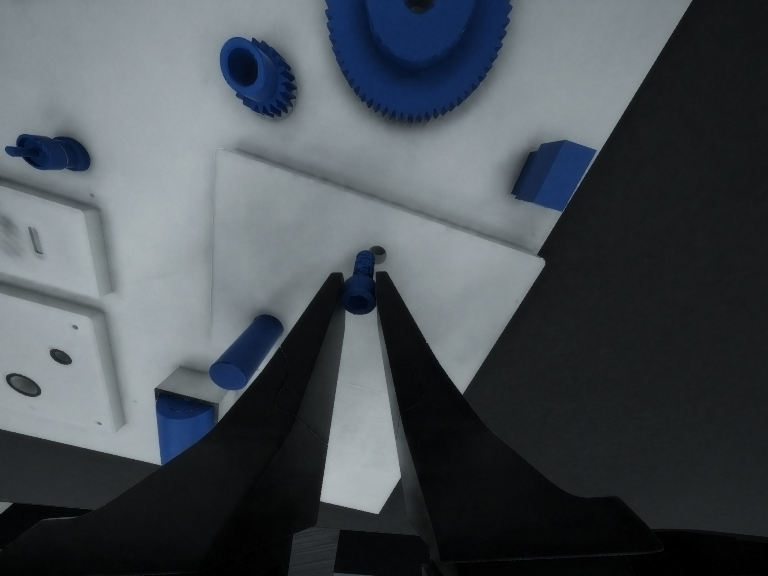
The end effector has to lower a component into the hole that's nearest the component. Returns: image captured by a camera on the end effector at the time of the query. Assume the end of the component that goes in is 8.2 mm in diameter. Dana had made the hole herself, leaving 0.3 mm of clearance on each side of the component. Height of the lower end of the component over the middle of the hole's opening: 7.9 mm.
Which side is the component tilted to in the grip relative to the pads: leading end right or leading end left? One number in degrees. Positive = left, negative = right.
-4
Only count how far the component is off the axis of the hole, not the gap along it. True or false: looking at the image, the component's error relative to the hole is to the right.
False
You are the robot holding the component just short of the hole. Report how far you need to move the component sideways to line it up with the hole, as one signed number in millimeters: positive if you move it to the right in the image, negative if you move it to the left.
+4.5 mm
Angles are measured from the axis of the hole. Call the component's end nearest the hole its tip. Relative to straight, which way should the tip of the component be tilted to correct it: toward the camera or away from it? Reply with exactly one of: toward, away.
away
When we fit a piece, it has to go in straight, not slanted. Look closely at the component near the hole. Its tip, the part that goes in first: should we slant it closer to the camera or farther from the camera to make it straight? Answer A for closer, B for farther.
B
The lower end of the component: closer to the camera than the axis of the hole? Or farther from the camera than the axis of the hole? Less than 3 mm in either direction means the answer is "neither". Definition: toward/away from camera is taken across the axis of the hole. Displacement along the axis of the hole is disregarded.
neither
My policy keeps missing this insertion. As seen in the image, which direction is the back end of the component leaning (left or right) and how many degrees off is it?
Right, 5 degrees
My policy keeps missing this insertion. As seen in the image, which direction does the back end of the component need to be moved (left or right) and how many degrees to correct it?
Left, 5 degrees
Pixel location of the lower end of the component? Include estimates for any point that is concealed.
(365, 257)
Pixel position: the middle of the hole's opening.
(376, 255)
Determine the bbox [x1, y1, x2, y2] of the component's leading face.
[356, 249, 375, 265]
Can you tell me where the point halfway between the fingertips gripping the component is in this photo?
(358, 280)
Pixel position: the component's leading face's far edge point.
(363, 264)
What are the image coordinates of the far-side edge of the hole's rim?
(374, 263)
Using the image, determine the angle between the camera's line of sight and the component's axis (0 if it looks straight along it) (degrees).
33°
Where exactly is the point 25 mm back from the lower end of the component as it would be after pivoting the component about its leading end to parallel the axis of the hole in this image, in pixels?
(358, 279)
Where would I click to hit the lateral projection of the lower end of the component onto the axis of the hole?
(375, 260)
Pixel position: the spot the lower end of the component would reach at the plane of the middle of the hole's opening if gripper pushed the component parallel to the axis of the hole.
(367, 252)
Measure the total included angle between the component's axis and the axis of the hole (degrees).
15°
